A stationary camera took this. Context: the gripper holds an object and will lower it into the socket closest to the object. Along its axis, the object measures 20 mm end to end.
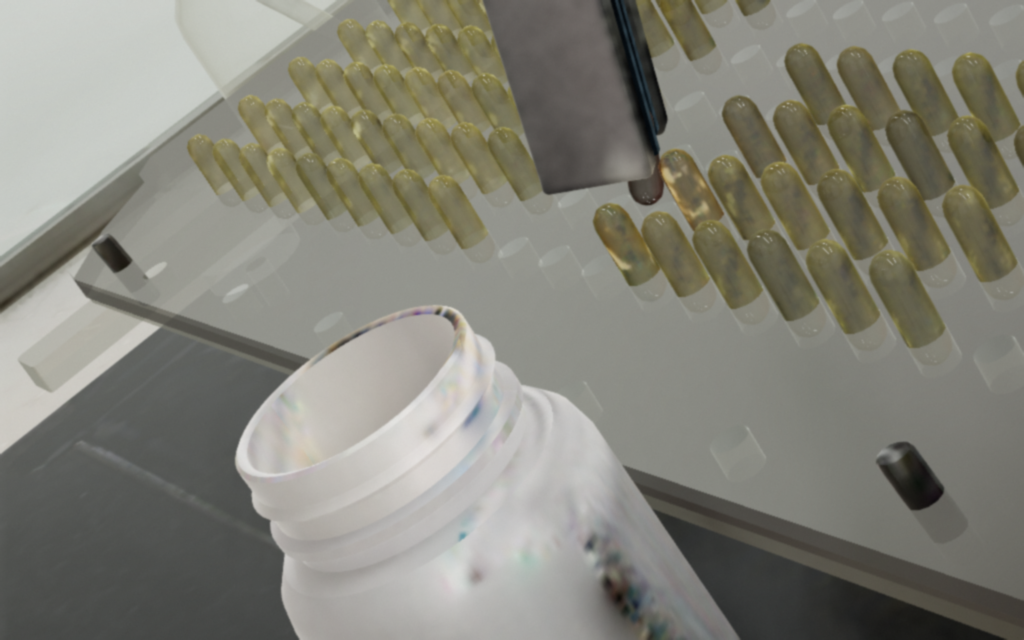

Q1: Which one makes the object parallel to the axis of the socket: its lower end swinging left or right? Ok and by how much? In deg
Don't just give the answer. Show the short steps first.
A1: Lower end at x=649, y=203
10 mm back along its center line: x=640, y=152
If it were straight, that would be at x=621, y=157
The difference has a component of 18.2 px right
At about 5.8 px/mm, that's 18.2 / 5.8 = 3.1 mm
Its top leans asin(3.1 / 10) = 18° that way, so its lower end points left
Answer: 18 deg right
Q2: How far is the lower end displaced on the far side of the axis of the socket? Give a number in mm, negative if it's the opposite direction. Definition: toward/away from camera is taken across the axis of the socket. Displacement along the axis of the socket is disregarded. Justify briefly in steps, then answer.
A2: Lower end at x=649, y=203, socket at x=659, y=212
Gap along the axis ≈ 3.5 mm
Pushed straight in, it lands at x=658, y=219
Its miss has a component of 5.3 px closer to the camera
Scale that way ≈ 2.16 px/mm
Offset = 5.3 / 2.16 = 2.5 mm
Answer: -2.5
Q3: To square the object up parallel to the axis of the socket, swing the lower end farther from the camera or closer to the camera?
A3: Closer
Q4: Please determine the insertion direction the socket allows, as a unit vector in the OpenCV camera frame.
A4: [0.49, 0.78, 0.38]
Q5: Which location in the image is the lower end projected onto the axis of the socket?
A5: x=650, y=196
